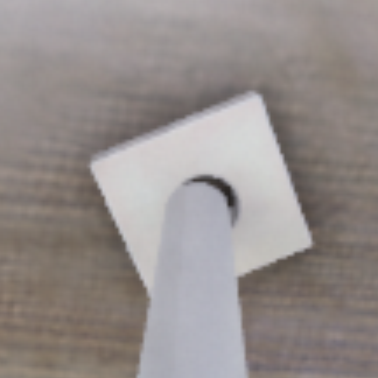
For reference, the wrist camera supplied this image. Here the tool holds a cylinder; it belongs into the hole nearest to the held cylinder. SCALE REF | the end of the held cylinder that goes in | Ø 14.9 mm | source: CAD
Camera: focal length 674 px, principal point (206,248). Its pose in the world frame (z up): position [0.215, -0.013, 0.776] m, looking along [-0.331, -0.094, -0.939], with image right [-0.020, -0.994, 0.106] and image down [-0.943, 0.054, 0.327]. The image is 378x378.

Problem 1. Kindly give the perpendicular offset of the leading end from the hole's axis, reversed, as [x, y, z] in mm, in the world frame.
[-4.0, -3.7, 0.0]
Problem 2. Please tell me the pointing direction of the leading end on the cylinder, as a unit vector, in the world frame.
[0.07, -0.12, -0.99]
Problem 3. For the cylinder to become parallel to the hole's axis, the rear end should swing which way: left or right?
right
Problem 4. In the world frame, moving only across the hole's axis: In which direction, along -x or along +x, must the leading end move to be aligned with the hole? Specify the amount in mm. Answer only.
-x, 4.0 mm
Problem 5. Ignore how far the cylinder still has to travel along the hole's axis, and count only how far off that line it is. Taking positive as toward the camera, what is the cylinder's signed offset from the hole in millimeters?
+5.0 mm
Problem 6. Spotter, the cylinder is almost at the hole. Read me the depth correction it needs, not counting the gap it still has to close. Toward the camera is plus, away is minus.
-5.0 mm
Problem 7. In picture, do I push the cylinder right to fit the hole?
Yes
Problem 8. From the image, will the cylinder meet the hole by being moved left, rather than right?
No
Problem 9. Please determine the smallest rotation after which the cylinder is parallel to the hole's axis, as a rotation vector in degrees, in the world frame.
[7, 4, 0]
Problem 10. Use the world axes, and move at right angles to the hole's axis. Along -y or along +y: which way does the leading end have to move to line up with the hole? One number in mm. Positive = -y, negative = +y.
3.7
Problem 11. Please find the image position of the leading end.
(197,213)
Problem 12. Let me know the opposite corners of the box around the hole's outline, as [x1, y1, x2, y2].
[172, 175, 238, 240]
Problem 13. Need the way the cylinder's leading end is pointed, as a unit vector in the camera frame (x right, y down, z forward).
[0.01, -0.39, 0.92]
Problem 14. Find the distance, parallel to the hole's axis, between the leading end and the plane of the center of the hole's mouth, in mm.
Unclear at this size: probably 3 to 21 mm. A closer look would help.
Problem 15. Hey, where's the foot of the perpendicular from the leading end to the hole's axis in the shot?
(213,229)
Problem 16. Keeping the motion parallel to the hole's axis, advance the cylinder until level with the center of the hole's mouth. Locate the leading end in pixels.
(190,194)
